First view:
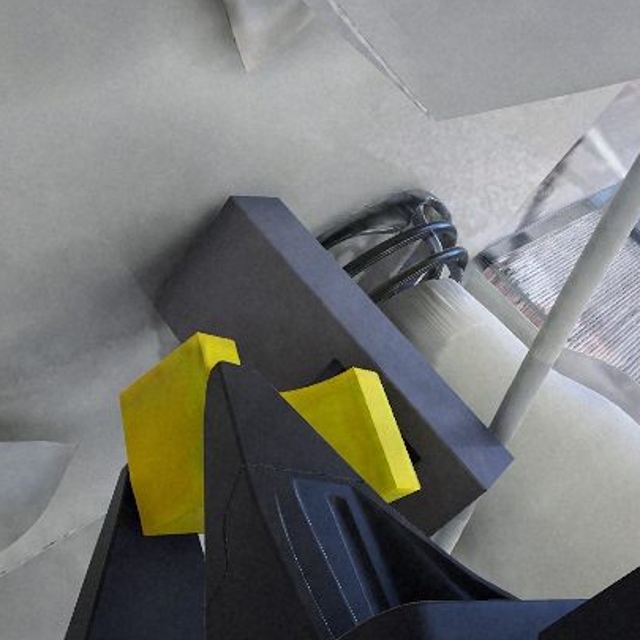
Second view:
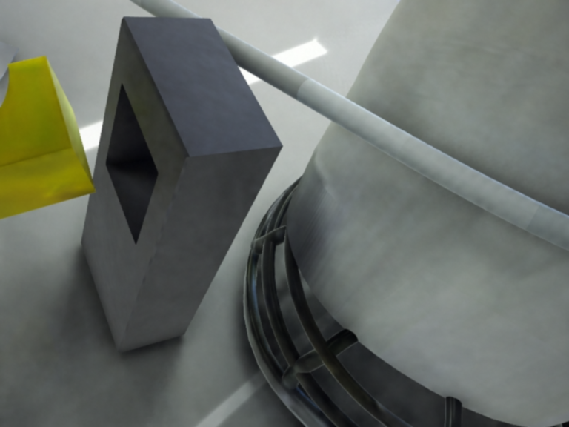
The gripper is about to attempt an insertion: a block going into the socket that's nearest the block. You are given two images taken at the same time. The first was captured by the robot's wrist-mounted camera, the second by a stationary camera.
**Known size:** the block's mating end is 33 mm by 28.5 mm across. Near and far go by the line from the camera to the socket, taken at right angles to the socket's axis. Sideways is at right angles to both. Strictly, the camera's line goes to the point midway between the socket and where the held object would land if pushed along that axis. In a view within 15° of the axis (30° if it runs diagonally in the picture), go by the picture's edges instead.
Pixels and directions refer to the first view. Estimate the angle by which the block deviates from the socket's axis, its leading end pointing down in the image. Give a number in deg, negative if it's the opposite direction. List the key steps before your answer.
Leading end at (357, 449)
50 mm back along its center line: (212, 437)
If it were straight, that would be at (241, 523)
The difference has a component of 89.5 px up in the image
At about 4.97 px/mm, that's 89.5 / 4.97 = 18.0 mm
Its back end leans asin(18.0 / 50) = 21° that way, so its leading end points down in the image
So: 21

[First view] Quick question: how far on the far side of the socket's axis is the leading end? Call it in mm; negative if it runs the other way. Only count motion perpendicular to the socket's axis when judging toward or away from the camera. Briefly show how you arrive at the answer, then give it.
The first view: leading end at (357, 449), socket at (341, 439)
The second view: leading end at (73, 128), socket at (129, 166)
Let g be the gap along the axis, d the offset away from the first view's camera, and s the offset downward in the first view
s ≈ 4.5 mm
In the first view it looks -2.4 mm out along the axis: 0.56 g + 0.83 d - 0.02 s = -2.4
In the second view it looks 13.9 mm out along the axis: 0.95 g - 0.14 d - 0.28 s = 13.9
Solving: g = 14.1 mm, d = -12.3 mm
So: -12.3

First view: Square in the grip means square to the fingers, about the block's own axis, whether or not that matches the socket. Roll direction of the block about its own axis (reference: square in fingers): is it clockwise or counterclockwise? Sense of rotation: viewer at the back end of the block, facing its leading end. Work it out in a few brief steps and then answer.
Across its leading end, its midline runs from (338, 394) to (378, 511)
Square in the fingers, that would run from (331, 400) to (386, 505)
So it's rolled about 10° clockwise
So: Clockwise

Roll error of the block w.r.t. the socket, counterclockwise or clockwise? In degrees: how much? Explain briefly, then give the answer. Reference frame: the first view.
Across its leading end, its midline runs from (338, 394) to (378, 511)
Matched to the socket, that would run from (330, 400) to (386, 505)
So it's rolled about 11° clockwise
So: Clockwise, 11°

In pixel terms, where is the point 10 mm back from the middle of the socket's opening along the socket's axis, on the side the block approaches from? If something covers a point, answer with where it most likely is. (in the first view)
(323, 449)

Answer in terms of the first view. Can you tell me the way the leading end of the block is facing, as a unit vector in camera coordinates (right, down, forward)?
[0.68, 0.25, 0.69]

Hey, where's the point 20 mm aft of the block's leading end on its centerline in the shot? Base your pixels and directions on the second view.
(2, 146)

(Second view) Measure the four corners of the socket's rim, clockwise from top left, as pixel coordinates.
(121, 82), (159, 169), (136, 245), (105, 165)

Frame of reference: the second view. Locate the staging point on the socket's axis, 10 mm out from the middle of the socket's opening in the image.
(96, 170)

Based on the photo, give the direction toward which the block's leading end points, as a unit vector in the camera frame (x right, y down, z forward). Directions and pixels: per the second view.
[0.94, -0.29, 0.20]

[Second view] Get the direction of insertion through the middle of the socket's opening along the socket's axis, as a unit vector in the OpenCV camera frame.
[0.83, -0.16, 0.53]

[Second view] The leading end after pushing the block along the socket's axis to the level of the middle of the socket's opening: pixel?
(121, 124)

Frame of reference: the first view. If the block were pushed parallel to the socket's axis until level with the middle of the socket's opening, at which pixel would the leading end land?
(380, 435)

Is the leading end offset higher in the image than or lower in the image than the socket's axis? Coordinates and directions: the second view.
Higher

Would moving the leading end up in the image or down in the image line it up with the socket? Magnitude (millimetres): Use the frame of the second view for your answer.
Down, 12.9 mm
